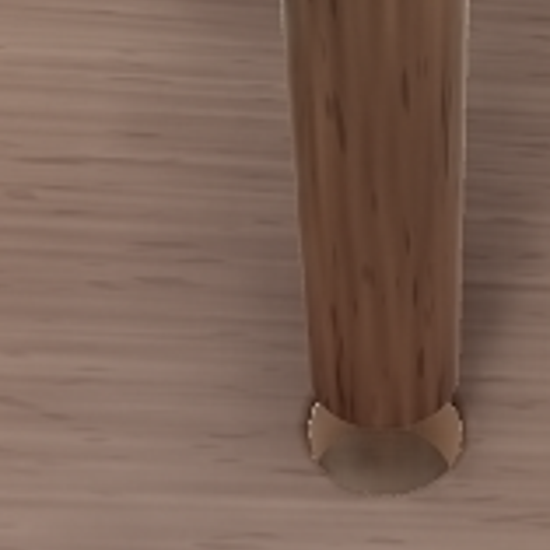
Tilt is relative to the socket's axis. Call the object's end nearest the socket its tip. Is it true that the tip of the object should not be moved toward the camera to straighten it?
Yes

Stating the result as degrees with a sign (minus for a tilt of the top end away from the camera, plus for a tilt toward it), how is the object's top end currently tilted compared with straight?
-10°

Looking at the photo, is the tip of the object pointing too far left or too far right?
It's pointing too far right.

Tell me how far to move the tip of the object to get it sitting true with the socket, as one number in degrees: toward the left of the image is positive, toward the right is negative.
3°

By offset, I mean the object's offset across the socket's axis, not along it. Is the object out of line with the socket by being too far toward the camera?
No
